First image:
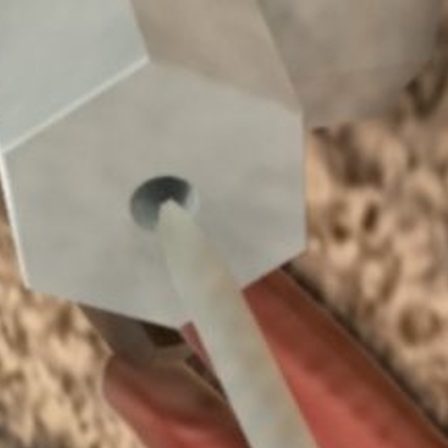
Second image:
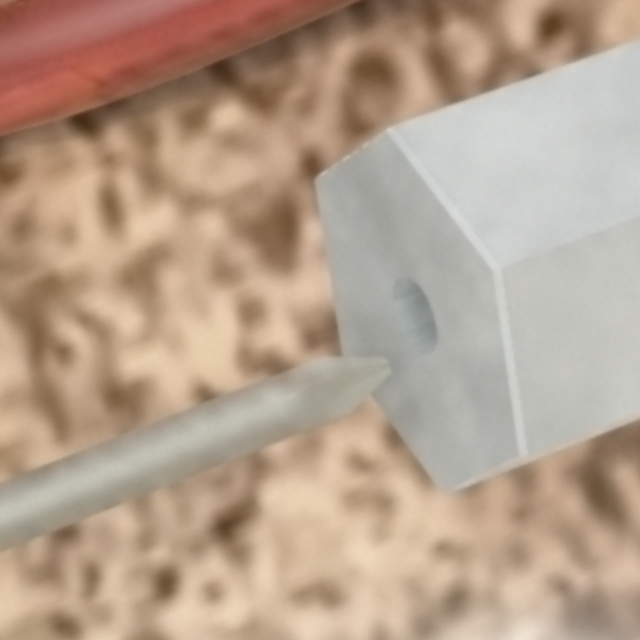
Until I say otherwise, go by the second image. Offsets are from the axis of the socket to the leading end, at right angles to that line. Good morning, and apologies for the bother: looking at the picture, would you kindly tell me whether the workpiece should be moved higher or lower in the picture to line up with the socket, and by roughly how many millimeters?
Higher, by 3 mm
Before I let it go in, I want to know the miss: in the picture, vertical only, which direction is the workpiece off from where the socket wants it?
Down
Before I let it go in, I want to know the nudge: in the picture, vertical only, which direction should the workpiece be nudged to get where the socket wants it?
Up
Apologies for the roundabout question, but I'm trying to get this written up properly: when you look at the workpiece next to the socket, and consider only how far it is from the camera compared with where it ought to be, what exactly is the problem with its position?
It's too close to the camera
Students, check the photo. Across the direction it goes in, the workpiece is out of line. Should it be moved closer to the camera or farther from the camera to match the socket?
Farther
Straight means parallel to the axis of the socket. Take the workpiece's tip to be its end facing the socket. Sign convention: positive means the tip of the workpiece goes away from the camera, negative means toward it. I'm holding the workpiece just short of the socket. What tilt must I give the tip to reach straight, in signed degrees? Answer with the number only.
7
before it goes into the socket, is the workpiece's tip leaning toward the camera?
yes
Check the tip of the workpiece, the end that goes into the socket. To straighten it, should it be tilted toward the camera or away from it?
Away from it
